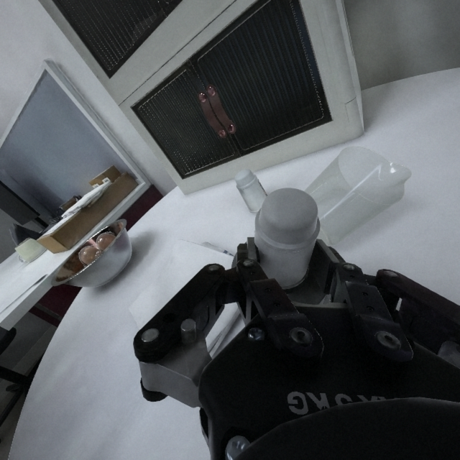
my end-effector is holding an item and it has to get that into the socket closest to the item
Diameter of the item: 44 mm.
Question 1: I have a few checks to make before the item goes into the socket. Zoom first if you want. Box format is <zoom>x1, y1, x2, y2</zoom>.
<zoom>220, 190, 370, 340</zoom>
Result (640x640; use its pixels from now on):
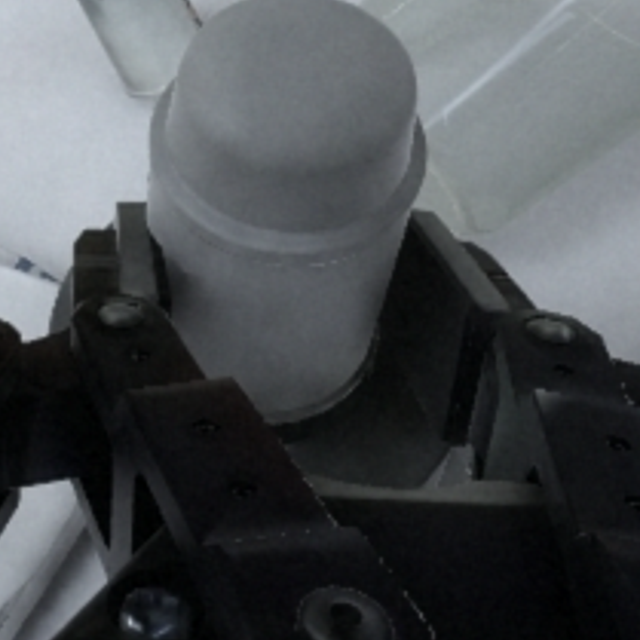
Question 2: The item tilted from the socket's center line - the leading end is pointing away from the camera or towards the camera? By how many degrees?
5° away
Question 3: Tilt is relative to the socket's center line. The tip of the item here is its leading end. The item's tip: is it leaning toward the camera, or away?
away
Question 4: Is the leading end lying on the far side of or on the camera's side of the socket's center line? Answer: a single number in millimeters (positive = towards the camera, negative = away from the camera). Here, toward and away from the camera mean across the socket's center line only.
-1
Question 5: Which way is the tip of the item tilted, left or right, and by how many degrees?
Left, 4 degrees
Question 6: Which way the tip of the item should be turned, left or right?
It should be turned to the right.
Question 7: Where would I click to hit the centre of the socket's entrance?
x=250, y=333
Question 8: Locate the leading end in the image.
x=253, y=312
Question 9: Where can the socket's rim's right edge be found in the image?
x=375, y=342
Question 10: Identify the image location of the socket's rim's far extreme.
x=253, y=237
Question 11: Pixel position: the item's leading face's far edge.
x=257, y=212
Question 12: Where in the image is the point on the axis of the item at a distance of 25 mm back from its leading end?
x=267, y=243
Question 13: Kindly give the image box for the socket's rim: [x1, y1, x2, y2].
[131, 237, 375, 445]
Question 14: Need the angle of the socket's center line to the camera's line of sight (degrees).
31
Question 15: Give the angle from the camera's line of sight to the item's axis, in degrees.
27
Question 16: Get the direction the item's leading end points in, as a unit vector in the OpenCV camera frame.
[0.09, 0.57, 0.82]
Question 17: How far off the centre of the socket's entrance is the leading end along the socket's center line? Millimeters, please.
6 mm
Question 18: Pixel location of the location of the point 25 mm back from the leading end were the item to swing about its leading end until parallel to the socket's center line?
x=255, y=231
